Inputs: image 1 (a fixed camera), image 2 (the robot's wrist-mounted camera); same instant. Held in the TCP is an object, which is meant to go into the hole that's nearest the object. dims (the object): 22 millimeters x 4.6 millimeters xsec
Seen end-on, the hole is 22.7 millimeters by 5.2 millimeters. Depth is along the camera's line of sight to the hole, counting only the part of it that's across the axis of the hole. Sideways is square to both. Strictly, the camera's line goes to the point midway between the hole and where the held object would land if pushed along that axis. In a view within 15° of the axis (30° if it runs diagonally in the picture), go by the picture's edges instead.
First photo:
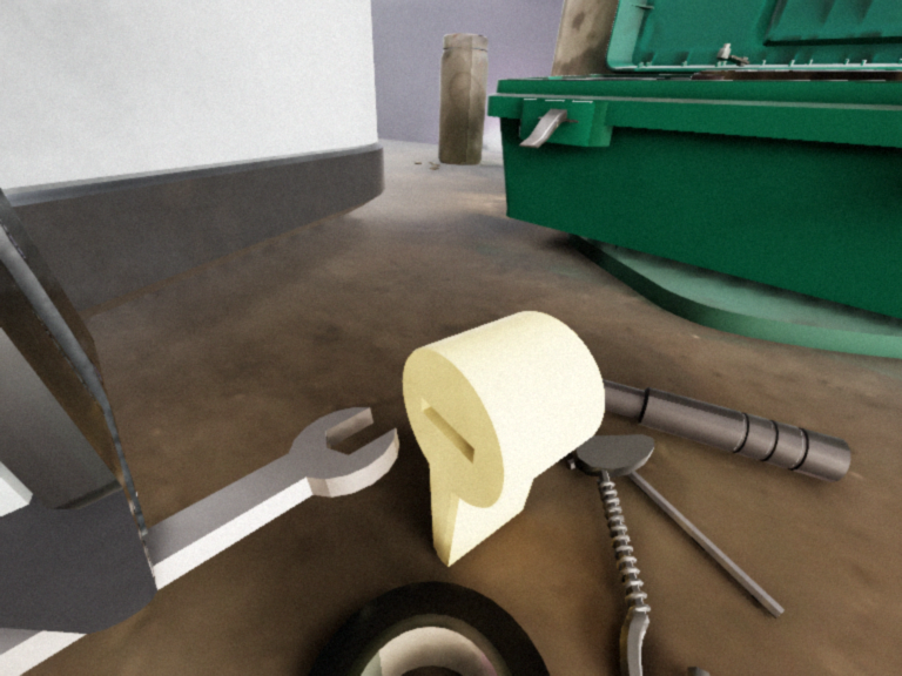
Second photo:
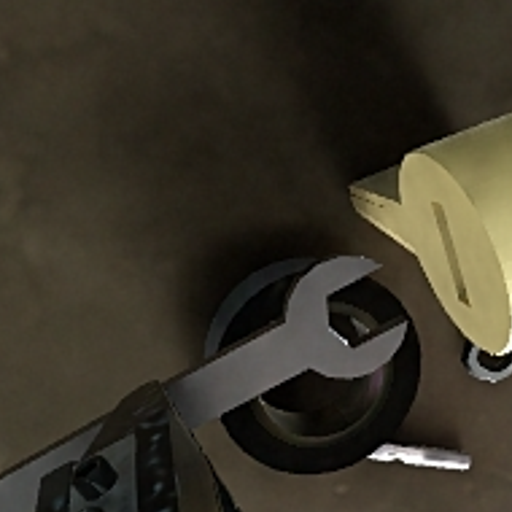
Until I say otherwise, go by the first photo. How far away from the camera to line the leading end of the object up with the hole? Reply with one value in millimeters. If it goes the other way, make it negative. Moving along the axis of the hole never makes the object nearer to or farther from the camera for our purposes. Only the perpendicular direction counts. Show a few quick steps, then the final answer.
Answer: The first photo: leading end at (384, 425), hole at (445, 428)
The second photo: leading end at (392, 291), hole at (451, 255)
Let g be the gap along the axis, d the offset away from the first photo's camera, and s the offset downward in the first photo
s ≈ -7.1 mm
In the first photo it looks 12.1 mm out along the axis: 0.9 g + 0.44 d + 0.02 s = 12.1
In the second photo it looks 1.5 mm across the axis (down is positive): -0.91 d + 0.42 s = 1.5
Solving: g = 16.0 mm, d = -4.9 mm
=> +4.9
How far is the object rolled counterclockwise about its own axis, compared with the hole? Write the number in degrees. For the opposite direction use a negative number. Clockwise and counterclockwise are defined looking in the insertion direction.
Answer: +10
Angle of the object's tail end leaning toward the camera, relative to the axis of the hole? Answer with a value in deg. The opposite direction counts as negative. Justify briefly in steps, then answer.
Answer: If it were straight, the object would be seen about 72° from end-on
It's seen about 71° from end-on
Its tail end leans 72 - 71 = 1° toward the camera, so its leading end points away from the camera
=> +1
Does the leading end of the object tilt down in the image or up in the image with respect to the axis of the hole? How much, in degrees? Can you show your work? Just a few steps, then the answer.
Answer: Leading end at (384, 425)
50 mm back along its center line: (103, 586)
If it were straight, that would be at (96, 556)
The difference has a component of 30.2 px down in the image
At about 6.71 px/mm, that's 30.2 / 6.71 = 4.5 mm
Its tail end leans asin(4.5 / 50) = 5° that way, so its leading end points up in the image
=> up, 5 degrees
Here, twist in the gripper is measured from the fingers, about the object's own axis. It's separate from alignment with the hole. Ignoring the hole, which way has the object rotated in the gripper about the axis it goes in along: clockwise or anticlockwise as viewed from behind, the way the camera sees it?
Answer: anticlockwise
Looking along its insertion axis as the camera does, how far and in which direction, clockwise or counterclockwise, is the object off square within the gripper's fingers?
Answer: It's 10° counterclockwise off square in the fingers.
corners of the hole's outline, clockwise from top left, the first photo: (421, 396), (474, 449), (472, 464), (421, 410)
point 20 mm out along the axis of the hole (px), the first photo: (375, 464)
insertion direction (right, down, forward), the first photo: [0.80, -0.28, 0.53]
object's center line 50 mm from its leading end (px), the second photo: (147, 422)
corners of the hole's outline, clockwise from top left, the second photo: (430, 200), (442, 205), (471, 308), (459, 300)
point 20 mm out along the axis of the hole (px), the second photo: (360, 296)
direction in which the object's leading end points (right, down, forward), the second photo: [0.88, -0.47, 0.03]
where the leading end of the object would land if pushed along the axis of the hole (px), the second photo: (468, 256)
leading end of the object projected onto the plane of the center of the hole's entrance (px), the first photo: (441, 398)
